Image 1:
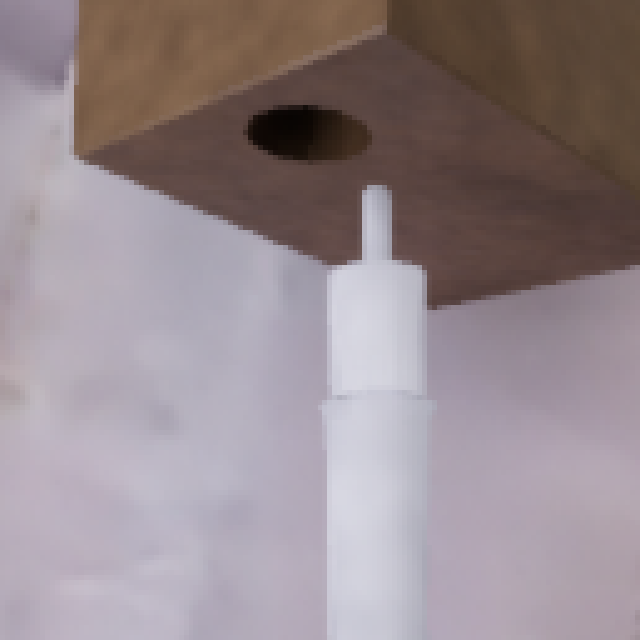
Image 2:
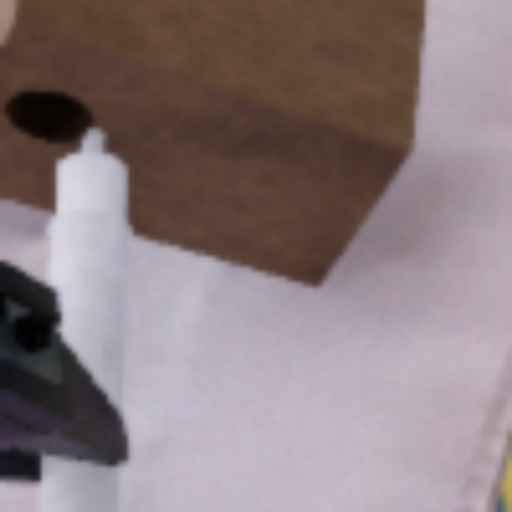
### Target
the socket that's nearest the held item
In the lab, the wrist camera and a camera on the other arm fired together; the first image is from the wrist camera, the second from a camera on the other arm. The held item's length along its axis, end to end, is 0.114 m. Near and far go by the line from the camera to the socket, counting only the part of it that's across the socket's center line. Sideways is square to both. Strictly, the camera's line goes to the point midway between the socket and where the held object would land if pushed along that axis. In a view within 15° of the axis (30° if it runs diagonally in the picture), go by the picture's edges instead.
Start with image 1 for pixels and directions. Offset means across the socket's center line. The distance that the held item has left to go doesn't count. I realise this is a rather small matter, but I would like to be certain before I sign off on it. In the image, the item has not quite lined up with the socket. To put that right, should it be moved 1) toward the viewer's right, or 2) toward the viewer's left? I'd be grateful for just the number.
2
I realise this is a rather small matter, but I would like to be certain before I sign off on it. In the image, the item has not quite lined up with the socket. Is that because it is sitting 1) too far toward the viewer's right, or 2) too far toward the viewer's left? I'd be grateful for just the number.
1
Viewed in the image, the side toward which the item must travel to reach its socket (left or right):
Left
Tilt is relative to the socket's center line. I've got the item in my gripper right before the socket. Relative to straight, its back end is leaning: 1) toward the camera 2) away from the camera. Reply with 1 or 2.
2
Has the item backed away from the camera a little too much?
Yes
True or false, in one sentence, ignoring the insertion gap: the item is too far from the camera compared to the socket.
True, it is too far from the camera.
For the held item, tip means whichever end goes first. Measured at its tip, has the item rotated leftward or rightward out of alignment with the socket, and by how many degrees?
Leftward, 3°
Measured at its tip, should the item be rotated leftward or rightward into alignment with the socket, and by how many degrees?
Rightward, 3°
